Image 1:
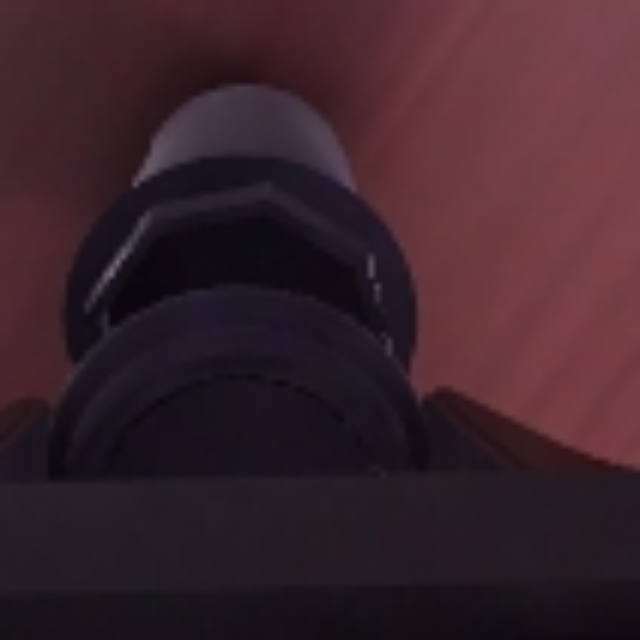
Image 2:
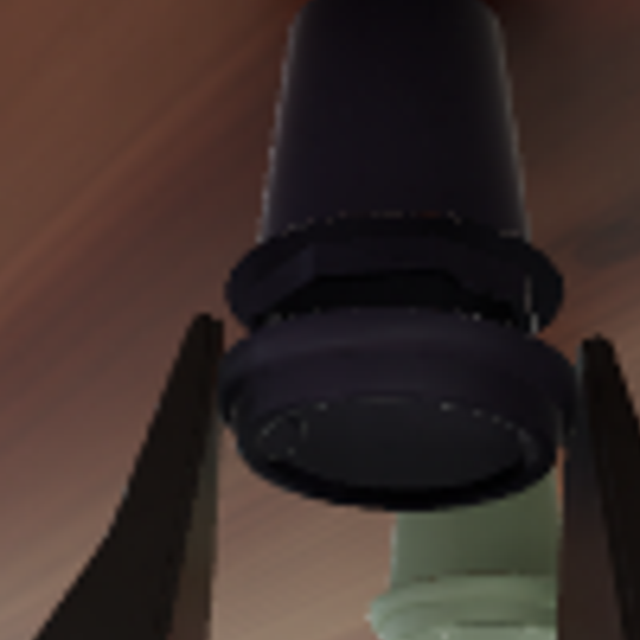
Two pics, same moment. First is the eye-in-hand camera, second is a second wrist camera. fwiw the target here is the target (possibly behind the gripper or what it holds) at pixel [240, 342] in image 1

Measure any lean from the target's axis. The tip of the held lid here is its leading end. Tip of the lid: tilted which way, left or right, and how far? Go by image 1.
2° to the left
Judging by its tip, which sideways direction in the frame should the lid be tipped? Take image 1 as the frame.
Right
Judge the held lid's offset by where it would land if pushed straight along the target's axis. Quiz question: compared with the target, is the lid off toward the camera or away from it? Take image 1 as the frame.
Away from it
